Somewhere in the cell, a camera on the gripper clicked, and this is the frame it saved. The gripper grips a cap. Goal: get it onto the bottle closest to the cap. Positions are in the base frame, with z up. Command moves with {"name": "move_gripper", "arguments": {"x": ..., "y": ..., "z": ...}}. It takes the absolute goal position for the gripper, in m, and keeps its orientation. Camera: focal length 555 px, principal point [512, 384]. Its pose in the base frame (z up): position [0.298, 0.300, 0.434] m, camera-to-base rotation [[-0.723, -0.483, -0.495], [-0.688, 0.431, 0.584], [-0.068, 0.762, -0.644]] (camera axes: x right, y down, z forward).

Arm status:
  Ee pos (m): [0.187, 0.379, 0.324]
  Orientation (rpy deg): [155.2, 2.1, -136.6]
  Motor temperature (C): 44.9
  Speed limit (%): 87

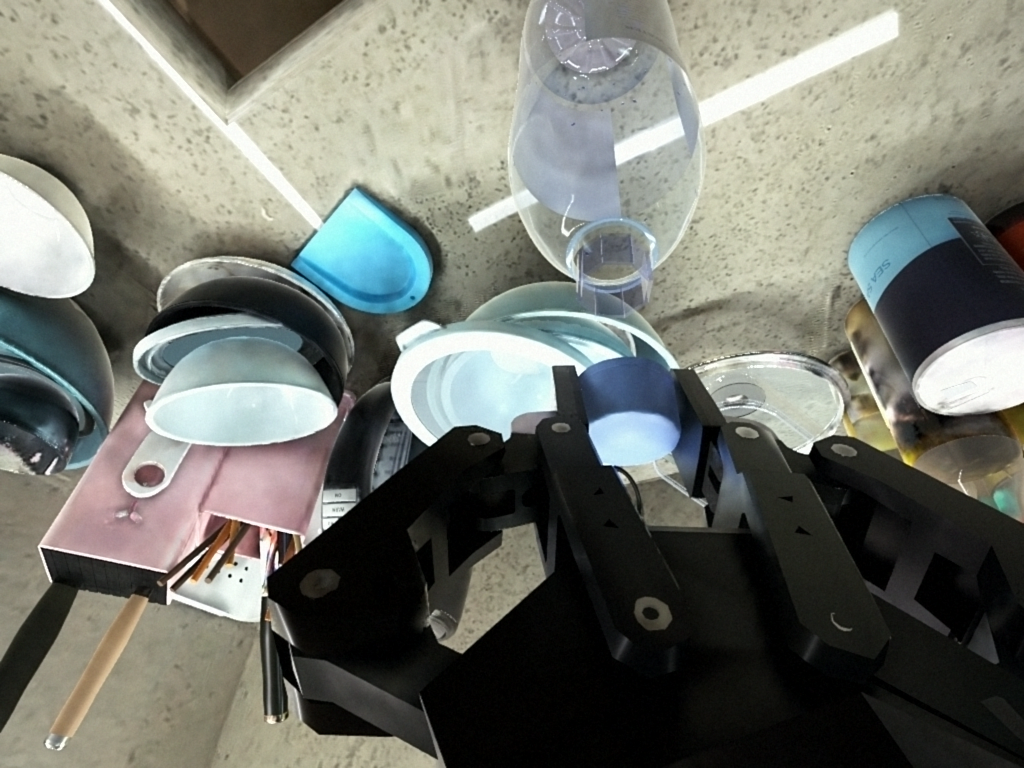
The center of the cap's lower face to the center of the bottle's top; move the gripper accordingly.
{"name": "move_gripper", "arguments": {"x": 0.198, "y": 0.371, "z": 0.295}}
